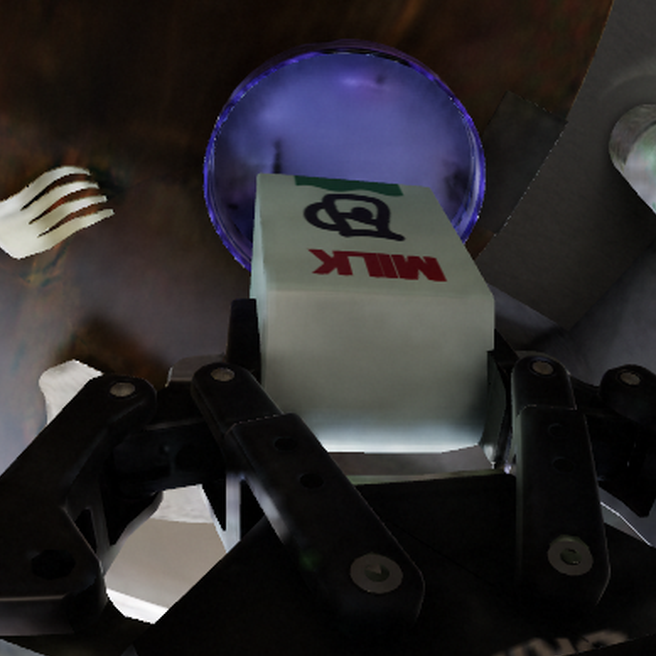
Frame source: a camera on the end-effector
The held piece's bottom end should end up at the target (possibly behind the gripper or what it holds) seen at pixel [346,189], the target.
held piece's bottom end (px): (336, 253)
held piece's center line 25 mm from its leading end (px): (346, 302)
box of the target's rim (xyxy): [208, 53, 481, 300]
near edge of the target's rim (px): (328, 53)
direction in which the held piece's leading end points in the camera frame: [0.03, -0.54, 0.84]
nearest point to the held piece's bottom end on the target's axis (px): (352, 230)
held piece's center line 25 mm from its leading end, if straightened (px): (341, 304)
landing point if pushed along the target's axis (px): (332, 210)
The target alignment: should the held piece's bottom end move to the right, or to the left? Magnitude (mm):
5.5 mm right
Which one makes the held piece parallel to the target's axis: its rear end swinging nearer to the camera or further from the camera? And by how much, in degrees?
1 degree further
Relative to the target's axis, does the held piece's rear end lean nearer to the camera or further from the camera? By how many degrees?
1 degree nearer
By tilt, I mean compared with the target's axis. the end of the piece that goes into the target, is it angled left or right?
left
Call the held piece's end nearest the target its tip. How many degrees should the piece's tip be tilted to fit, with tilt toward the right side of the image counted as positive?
4°
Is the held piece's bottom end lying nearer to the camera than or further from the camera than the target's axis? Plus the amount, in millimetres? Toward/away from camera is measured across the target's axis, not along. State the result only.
7.3 mm further
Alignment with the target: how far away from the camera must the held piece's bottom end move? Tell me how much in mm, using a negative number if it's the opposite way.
-7.3
